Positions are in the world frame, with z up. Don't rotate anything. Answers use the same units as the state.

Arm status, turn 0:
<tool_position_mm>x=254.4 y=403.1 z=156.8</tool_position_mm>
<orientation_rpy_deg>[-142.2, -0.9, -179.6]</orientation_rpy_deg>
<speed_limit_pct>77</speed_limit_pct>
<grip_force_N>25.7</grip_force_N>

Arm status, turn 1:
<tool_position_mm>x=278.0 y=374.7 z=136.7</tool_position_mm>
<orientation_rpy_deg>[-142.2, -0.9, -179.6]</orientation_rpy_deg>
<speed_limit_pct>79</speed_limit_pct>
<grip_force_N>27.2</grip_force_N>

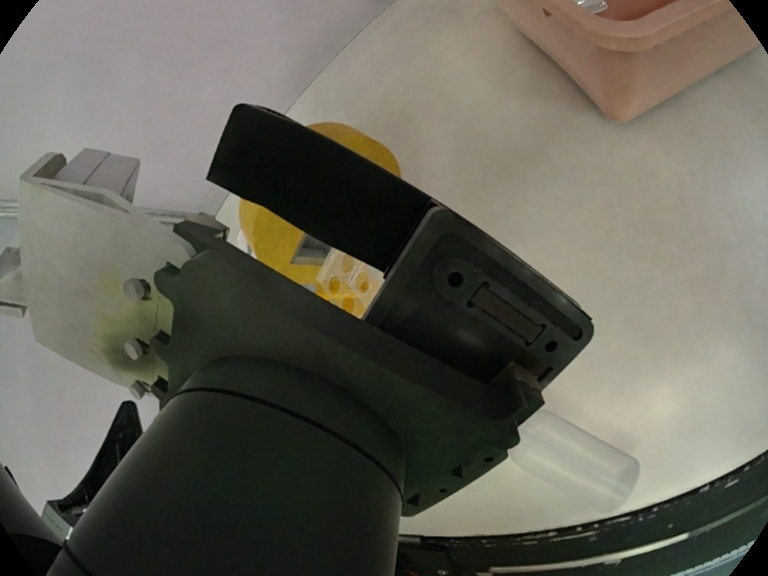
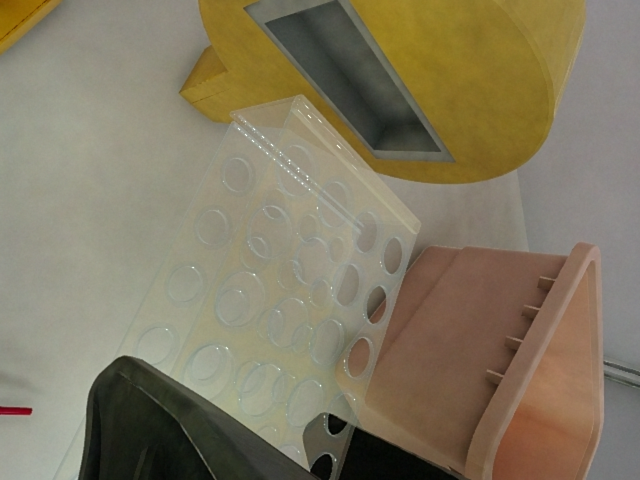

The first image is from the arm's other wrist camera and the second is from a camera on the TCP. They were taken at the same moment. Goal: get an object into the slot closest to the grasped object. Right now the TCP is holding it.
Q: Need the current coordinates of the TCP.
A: x=278.0 y=374.7 z=136.7

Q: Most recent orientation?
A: [-142.2, -0.9, -179.6]
